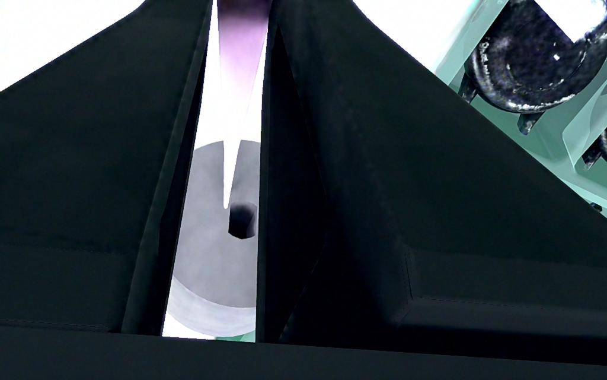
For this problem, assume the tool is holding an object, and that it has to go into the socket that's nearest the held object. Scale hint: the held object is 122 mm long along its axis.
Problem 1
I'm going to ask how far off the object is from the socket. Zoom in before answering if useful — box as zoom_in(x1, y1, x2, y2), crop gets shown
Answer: zoom_in(150, 130, 320, 300)
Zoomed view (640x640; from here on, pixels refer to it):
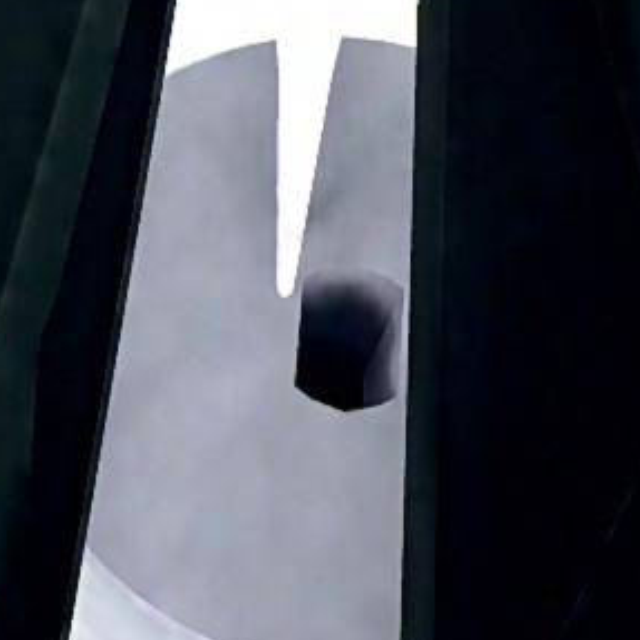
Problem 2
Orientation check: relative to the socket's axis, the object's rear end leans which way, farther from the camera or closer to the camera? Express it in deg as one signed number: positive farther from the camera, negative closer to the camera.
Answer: 11
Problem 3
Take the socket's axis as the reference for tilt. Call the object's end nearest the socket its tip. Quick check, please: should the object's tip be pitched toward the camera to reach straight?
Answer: No
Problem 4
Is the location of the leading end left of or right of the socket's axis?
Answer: Left
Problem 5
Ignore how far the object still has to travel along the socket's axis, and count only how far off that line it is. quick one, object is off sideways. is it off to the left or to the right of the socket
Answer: to the left
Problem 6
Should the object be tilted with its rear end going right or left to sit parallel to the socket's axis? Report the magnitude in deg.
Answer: Right, 8°
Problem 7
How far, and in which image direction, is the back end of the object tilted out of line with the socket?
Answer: 8° to the left
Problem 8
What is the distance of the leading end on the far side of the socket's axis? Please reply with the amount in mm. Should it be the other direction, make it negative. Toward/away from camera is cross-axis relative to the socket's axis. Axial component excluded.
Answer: 3.2
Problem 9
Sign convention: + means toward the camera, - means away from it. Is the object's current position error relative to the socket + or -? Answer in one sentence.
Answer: The error is -.
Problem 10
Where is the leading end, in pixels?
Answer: (286,259)
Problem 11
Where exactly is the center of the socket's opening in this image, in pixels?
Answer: (350,337)
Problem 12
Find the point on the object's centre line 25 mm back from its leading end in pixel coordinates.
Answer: (310,15)
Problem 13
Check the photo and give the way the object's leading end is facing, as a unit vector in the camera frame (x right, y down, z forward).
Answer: [-0.15, 0.57, 0.81]
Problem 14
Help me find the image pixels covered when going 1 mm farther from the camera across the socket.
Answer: 14.4
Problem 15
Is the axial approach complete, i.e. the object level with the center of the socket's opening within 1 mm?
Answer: Yes
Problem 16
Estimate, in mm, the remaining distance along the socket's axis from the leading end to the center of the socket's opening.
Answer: 0.9 mm
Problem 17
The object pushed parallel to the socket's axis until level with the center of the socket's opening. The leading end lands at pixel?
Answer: (285,264)
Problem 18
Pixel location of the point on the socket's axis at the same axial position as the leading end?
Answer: (352,333)
